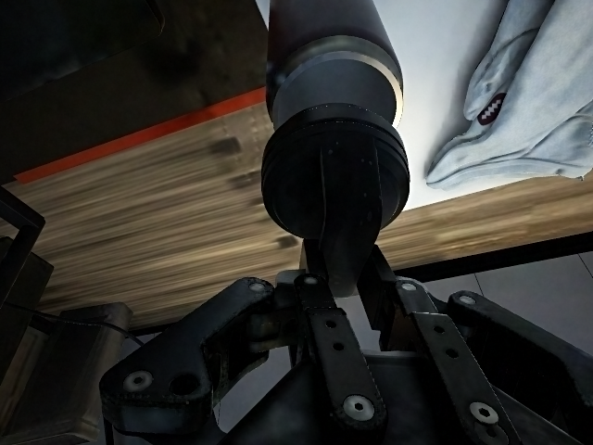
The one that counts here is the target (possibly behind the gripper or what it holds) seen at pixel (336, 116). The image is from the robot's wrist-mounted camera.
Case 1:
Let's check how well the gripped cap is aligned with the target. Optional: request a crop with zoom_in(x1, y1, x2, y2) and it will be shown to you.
zoom_in(150, 50, 450, 350)
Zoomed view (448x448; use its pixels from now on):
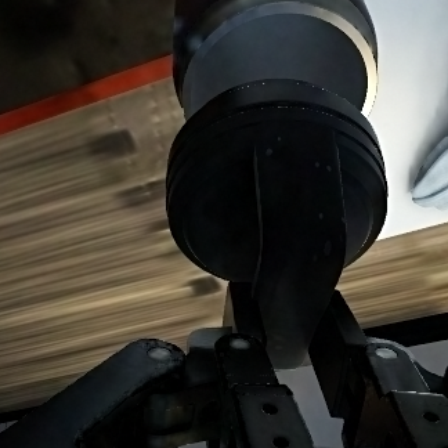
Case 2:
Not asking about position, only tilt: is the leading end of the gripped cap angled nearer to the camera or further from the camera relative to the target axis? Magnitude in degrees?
Nearer, 0.5°
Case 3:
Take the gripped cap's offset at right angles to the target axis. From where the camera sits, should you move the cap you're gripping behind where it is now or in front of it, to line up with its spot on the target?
In front
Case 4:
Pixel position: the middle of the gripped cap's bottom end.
[271, 159]
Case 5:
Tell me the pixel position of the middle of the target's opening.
[278, 99]
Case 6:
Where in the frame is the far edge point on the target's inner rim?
[288, 165]
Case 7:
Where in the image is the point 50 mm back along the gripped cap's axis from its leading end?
[279, 262]
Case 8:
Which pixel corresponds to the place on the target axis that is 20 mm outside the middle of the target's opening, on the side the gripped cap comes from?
[284, 129]
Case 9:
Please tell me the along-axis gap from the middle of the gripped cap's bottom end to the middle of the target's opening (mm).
28 mm
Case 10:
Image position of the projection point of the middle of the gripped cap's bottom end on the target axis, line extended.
[286, 143]
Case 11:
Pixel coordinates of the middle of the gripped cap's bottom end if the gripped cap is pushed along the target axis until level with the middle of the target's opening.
[265, 115]
